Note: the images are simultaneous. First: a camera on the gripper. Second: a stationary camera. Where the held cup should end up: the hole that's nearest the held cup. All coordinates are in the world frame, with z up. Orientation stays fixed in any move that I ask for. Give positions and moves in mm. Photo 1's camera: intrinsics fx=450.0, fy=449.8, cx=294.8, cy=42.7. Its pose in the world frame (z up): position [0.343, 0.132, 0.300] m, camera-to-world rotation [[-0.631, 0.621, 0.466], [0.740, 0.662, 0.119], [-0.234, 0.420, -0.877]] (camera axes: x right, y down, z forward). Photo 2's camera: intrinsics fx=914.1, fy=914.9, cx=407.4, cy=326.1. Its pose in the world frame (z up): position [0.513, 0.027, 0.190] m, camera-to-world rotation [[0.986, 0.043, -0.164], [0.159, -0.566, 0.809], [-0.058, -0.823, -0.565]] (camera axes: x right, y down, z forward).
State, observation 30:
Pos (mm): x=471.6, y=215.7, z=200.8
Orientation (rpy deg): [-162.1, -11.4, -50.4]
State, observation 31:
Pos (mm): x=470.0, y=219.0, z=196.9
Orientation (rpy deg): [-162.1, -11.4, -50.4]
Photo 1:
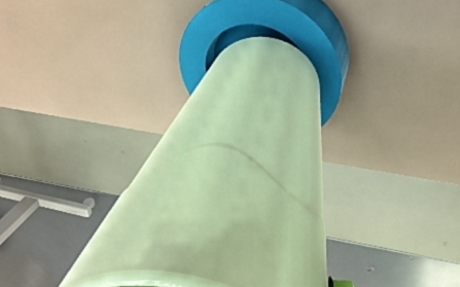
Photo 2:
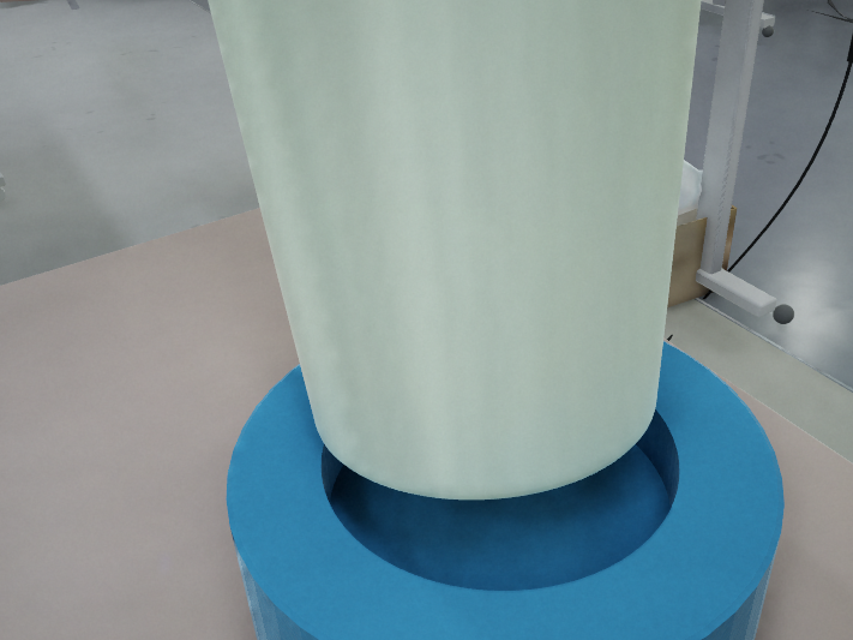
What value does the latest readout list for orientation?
[-162.1, -11.4, -50.4]
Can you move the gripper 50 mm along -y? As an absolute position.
x=470.0, y=169.0, z=196.9
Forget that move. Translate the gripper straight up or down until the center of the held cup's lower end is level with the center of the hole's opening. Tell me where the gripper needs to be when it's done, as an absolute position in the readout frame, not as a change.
x=470.0, y=219.0, z=190.6
